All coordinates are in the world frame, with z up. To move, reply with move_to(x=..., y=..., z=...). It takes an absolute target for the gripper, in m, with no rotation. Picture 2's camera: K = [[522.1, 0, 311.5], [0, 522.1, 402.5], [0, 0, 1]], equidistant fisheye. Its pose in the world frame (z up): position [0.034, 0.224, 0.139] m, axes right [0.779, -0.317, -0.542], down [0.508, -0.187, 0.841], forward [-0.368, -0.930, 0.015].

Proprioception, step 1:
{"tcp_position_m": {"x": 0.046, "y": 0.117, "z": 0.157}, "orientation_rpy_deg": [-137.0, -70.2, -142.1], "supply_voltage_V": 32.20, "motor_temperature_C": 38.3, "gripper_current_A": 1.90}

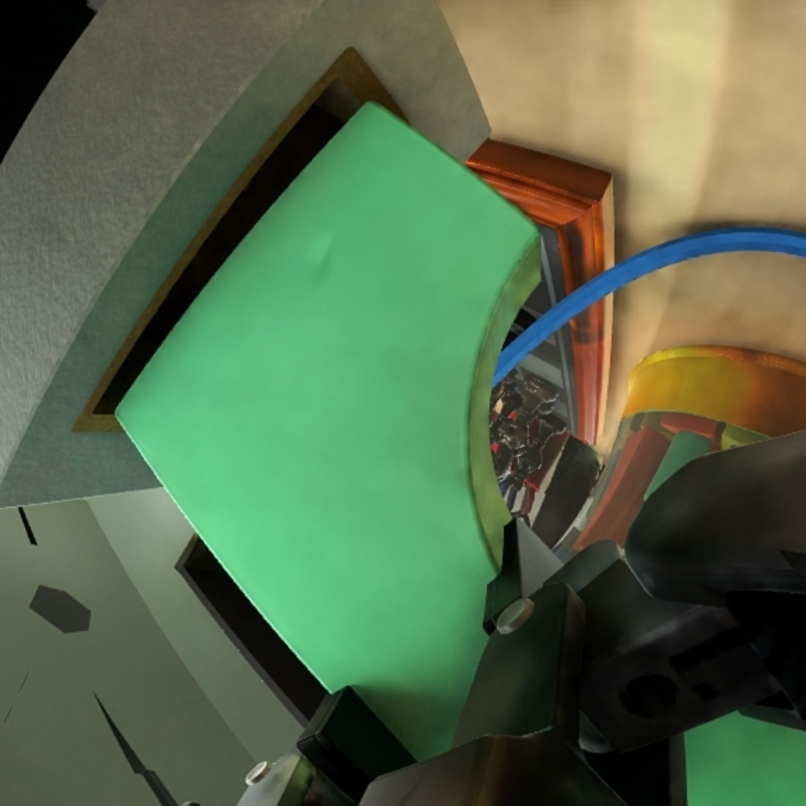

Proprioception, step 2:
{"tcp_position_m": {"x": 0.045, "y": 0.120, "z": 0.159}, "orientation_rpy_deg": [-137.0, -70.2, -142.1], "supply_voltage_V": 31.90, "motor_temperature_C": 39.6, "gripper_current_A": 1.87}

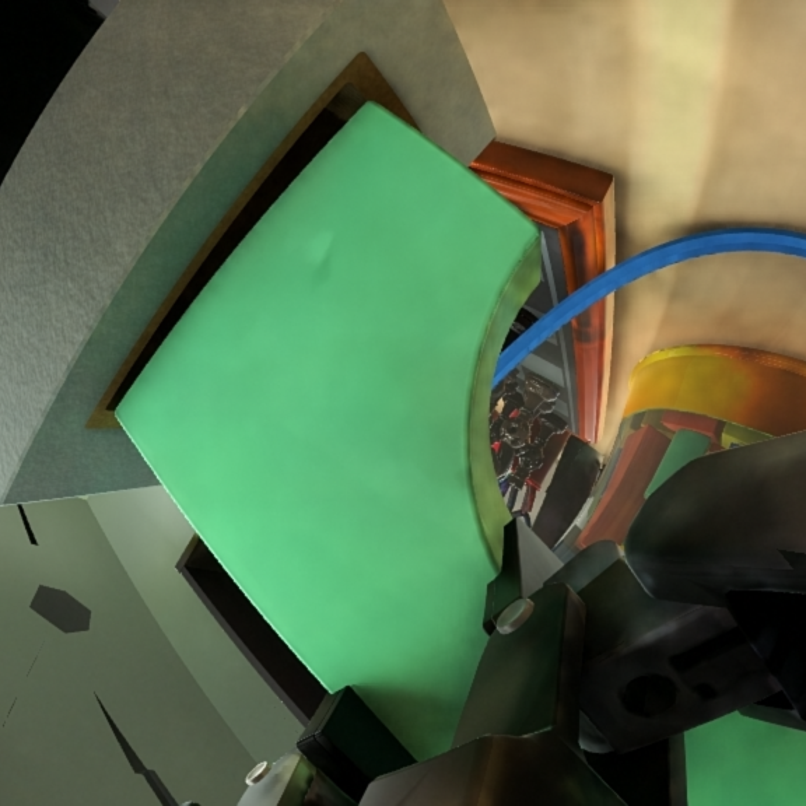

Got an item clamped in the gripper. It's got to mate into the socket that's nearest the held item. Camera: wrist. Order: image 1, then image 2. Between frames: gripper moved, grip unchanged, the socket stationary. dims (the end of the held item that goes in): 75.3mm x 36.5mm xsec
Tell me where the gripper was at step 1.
{"x": 0.046, "y": 0.117, "z": 0.157}
